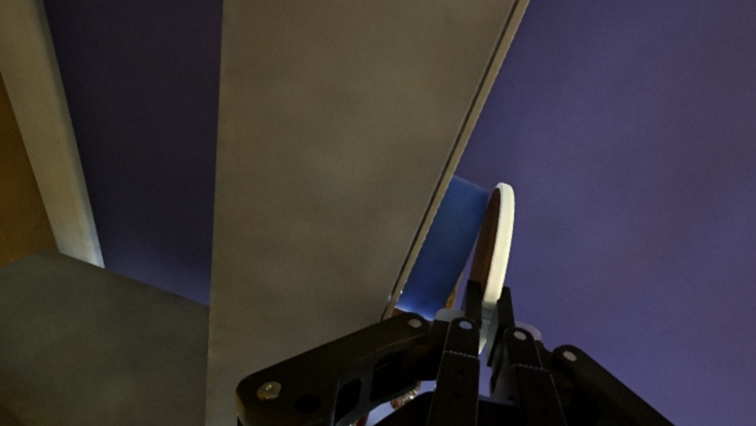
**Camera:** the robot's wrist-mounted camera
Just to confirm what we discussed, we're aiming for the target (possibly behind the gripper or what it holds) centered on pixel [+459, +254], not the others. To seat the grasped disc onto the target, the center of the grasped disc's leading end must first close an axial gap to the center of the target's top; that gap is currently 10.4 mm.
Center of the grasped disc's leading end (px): [477, 267]
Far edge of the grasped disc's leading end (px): [471, 263]
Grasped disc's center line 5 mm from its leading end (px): [485, 269]
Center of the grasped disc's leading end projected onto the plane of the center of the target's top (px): [461, 260]
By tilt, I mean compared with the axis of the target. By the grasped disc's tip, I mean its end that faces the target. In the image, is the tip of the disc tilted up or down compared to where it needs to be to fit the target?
down
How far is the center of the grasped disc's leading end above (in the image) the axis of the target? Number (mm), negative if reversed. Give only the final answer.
-3
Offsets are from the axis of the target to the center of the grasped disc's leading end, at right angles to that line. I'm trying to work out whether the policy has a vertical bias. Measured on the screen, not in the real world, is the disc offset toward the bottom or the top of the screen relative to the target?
Bottom
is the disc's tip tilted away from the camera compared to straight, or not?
yes
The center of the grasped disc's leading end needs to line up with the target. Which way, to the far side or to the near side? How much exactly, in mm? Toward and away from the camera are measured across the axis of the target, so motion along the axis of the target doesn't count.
Can't tell exactly from this view: somewhere between 20 mm to the far side and 44 mm to the far side. A closer look or another angle would help.
